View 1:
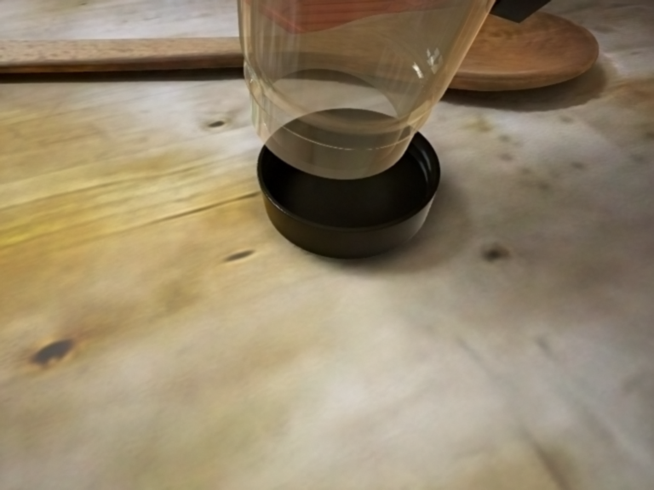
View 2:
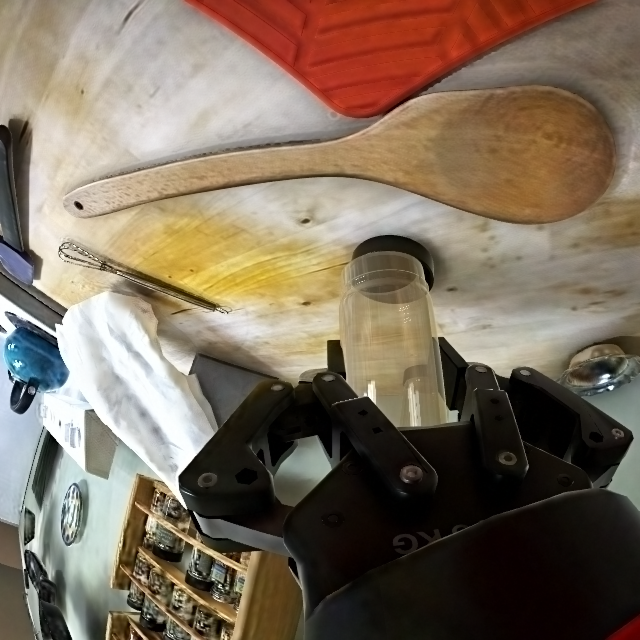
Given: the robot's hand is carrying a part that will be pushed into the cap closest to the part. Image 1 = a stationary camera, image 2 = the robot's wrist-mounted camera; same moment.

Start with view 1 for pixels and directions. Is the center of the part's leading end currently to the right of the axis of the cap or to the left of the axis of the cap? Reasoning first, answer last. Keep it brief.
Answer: Leading end at (332, 115), cap at (347, 160)
Gap along the axis ≈ 6.1 mm
Pushed straight in, it lands at (332, 134)
Its miss has a component of 16.0 px to the left
Scale that way ≈ 3.56 px/mm
Offset = 16.0 / 3.56 = 4.5 mm
So: Left
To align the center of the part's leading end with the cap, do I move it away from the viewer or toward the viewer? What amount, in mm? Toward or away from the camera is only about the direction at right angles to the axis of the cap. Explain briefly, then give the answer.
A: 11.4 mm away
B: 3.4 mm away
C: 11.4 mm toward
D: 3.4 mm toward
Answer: View 1: leading end at (332, 115), cap at (347, 160)
View 2: leading end at (382, 275), cap at (391, 280)
Let g be the gap along the axis, d the offset away from view 1's camera, and s the offset to the right in view 1
s ≈ -4.5 mm
In view 1 it looks 11.9 mm out along the axis: 0.76 g + 0.65 d + 0.02 s = 11.9
In view 2 it looks -2.0 mm out along the axis: 0.79 g - 0.61 d - 0.03 s = -2.0
Solving: g = 6.1 mm, d = 11.4 mm
So: C
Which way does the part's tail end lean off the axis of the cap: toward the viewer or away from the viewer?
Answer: Toward
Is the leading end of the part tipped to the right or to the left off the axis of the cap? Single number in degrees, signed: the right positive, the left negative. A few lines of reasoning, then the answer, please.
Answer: Leading end at (332, 115)
20 mm back along its center line: (349, 44)
If it were straight, that would be at (333, 36)
The difference has a component of 15.9 px to the right
At about 4.43 px/mm, that's 15.9 / 4.43 = 3.6 mm
Its tail end leans asin(3.6 / 20) = 10° that way, so its leading end points to the left
So: -10
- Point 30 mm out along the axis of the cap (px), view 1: (354, 41)
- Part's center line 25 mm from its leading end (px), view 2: (386, 317)
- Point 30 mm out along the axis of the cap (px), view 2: (386, 325)
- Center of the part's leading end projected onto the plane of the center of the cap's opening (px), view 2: (383, 266)
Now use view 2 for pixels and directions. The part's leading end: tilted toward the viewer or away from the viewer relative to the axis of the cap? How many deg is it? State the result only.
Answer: 7° toward
